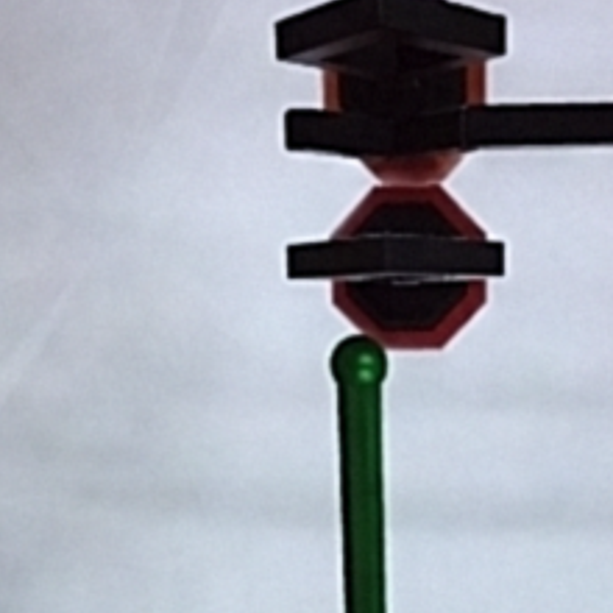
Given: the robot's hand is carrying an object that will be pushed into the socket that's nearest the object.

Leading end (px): (358,334)
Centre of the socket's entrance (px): (390,58)
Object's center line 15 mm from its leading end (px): (362,499)
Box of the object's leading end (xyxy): [331, 333, 384, 334]
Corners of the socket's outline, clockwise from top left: (318,59), (384,39), (463,56), (396,74)
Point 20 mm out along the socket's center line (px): (396,311)
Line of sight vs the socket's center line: 78°
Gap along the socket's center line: 22 mm
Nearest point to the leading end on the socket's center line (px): (397,334)
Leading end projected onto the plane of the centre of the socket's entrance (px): (349,63)
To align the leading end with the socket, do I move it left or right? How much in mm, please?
Right, 3 mm
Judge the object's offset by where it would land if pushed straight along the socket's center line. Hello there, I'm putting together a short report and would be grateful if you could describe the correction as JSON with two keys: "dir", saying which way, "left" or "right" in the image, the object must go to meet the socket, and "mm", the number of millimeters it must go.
{"dir": "right", "mm": 3}
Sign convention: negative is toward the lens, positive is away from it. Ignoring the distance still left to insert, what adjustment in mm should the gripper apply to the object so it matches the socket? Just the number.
-2
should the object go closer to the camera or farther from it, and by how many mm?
closer to the camera, 2 mm
